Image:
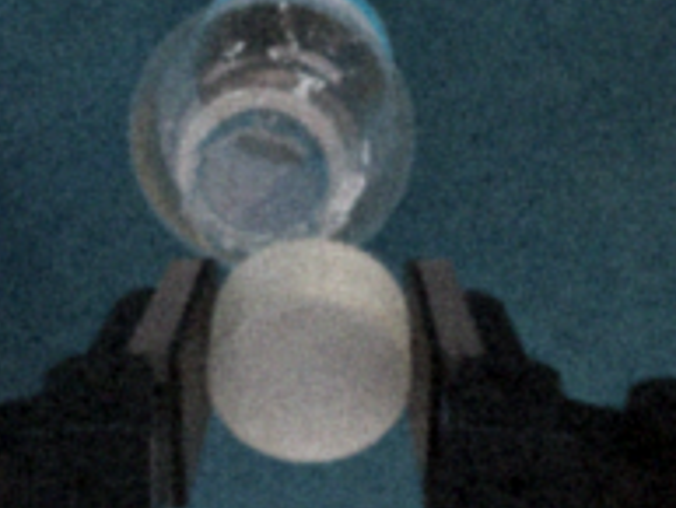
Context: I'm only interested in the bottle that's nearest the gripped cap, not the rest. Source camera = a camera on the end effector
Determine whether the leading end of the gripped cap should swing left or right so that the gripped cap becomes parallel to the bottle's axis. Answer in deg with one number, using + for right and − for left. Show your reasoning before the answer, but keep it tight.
Leading end at [311, 323]
10 mm back along its center line: [309, 359]
If it were straight, that would be at [309, 351]
The difference has a component of 1.4 px right
At about 6.71 px/mm, that's 1.4 / 6.71 = 0.2 mm
Its back end leans asin(0.2 / 10) = 1° that way, so its leading end points left
Final answer: 1
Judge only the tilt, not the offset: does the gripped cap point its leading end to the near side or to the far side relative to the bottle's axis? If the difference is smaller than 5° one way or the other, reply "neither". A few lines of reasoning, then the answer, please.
If it were straight, the gripped cap would be seen about 24° from end-on
It's seen about 31° from end-on
Its back end leans 31 - 24 = 7° to the far side, so its leading end points to the near side
Final answer: Near side
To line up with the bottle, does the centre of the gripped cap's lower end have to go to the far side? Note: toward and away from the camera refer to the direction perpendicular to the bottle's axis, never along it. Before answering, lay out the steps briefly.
Leading end at [311, 323], bottle at [255, 199]
Gap along the axis ≈ 14.8 mm
Pushed straight on, it lands at [313, 289]
Its miss has a component of 79.7 px to the far side
Scale that way ≈ 5.53 px/mm
Offset = 79.7 / 5.53 = 14.4 mm
Final answer: No
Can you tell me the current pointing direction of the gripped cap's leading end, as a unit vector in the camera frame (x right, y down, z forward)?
[0.00, -0.42, 0.91]
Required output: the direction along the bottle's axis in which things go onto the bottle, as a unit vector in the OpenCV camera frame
[0.00, -0.30, 0.95]
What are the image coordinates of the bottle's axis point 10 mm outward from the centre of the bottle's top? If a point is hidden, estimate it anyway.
[250, 217]
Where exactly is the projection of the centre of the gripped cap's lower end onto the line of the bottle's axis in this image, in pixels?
[247, 227]
